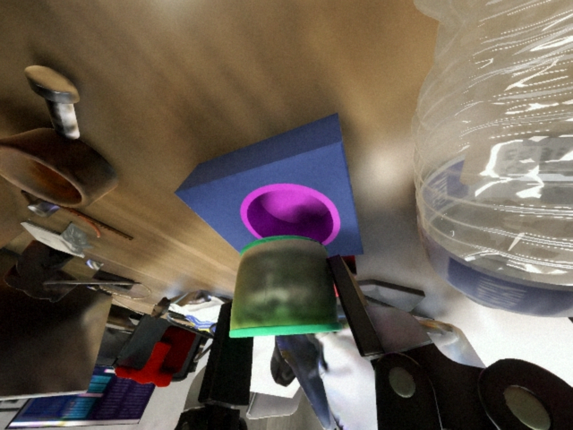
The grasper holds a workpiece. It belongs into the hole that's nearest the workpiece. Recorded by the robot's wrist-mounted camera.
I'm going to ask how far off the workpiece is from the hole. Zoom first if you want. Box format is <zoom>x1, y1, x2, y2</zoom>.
<zoom>160, 120, 430, 390</zoom>
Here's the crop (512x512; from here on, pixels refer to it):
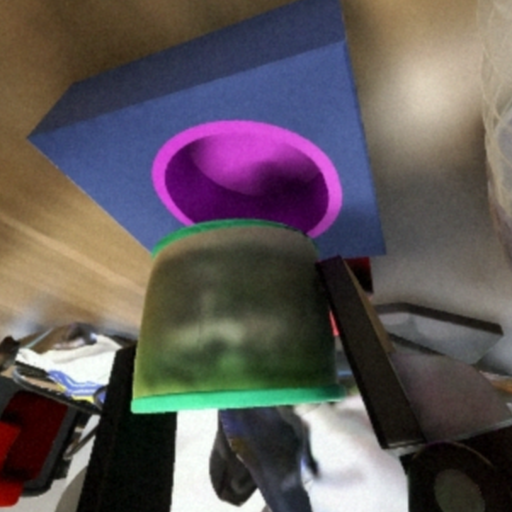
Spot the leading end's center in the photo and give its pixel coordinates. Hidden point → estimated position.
[236, 259]
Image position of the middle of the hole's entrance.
[246, 198]
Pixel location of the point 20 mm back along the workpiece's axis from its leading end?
[239, 332]
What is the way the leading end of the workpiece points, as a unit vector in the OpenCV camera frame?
[-0.04, -0.81, 0.59]
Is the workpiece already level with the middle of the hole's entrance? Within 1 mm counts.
No
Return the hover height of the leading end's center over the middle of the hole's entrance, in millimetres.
16.0
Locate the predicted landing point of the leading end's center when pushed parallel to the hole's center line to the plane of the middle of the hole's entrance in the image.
[243, 215]
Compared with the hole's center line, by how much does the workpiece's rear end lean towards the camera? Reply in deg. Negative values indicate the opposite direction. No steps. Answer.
-5
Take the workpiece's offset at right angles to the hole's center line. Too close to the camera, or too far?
Too far.
